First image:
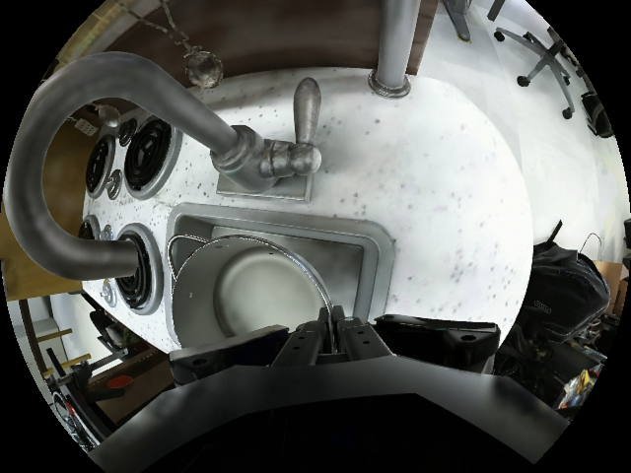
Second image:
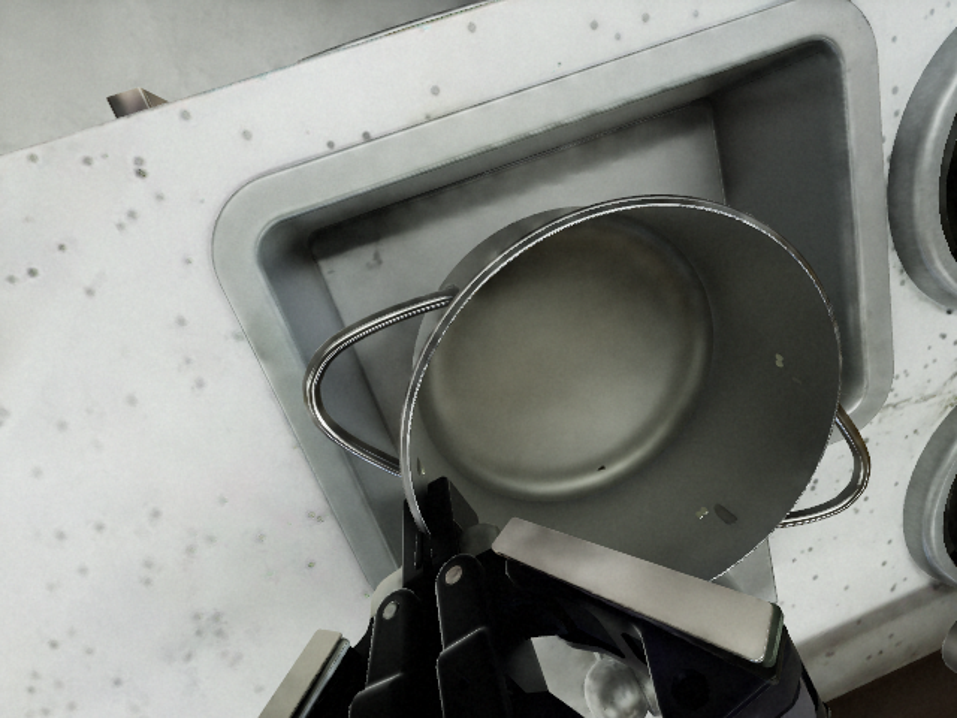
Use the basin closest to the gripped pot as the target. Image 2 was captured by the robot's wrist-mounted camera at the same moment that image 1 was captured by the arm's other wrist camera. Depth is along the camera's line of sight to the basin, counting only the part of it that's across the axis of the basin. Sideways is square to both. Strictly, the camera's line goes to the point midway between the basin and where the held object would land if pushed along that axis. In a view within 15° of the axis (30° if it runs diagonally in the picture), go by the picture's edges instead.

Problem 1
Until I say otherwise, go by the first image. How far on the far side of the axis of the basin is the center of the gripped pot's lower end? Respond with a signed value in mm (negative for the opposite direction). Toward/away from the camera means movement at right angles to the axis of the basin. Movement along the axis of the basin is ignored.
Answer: -18
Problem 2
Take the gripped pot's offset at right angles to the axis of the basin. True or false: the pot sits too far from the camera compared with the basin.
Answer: False
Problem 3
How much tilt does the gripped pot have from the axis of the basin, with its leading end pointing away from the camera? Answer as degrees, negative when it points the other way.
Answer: 4
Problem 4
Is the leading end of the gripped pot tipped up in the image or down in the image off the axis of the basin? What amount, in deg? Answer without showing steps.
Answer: 0°
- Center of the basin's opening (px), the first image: [249, 303]
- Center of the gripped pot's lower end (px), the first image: [268, 307]
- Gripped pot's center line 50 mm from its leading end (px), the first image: [246, 325]
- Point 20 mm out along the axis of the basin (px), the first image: [239, 309]
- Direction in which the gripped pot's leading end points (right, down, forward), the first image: [0.13, 0.04, 0.99]
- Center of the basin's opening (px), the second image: [610, 333]
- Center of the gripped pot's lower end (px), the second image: [564, 362]
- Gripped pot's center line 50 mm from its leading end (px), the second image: [617, 419]
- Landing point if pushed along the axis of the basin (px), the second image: [559, 359]
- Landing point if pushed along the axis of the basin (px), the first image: [270, 306]
